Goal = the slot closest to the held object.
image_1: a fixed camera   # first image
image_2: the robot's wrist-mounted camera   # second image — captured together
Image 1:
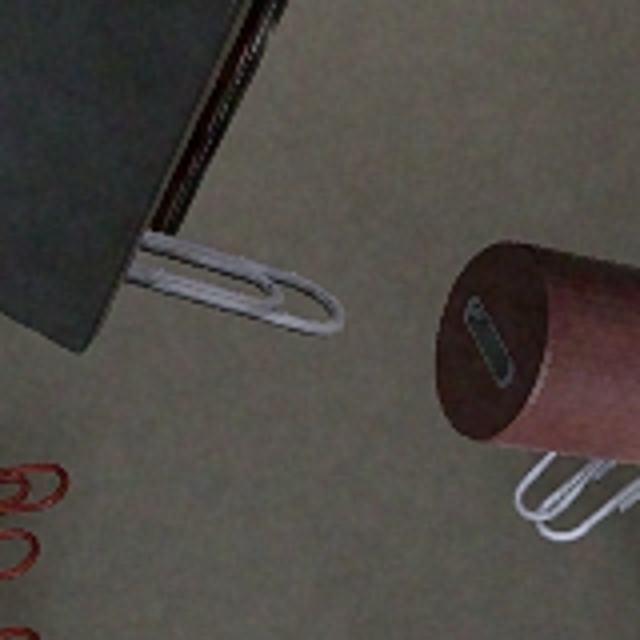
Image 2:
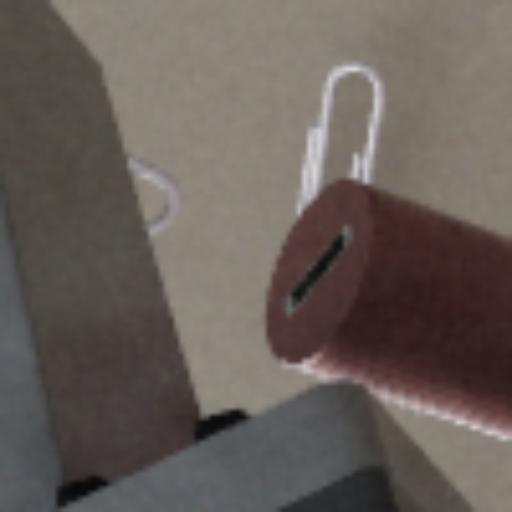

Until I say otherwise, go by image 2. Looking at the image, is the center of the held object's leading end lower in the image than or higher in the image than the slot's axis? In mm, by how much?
0.3 mm lower
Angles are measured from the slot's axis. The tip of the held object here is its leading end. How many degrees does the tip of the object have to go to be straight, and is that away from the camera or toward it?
6°, toward the camera
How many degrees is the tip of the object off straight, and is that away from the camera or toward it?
6°, away from the camera
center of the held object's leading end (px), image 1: [344, 317]
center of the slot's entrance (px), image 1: [488, 341]
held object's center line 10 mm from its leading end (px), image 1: [234, 284]
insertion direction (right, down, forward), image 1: [0.90, 0.11, 0.41]
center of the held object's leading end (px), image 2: [173, 220]
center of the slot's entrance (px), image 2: [317, 270]
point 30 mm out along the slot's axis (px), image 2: [11, 153]
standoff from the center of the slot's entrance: 14.3 mm
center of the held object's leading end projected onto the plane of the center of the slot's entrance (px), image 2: [315, 273]
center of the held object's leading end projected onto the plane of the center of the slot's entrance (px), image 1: [489, 342]
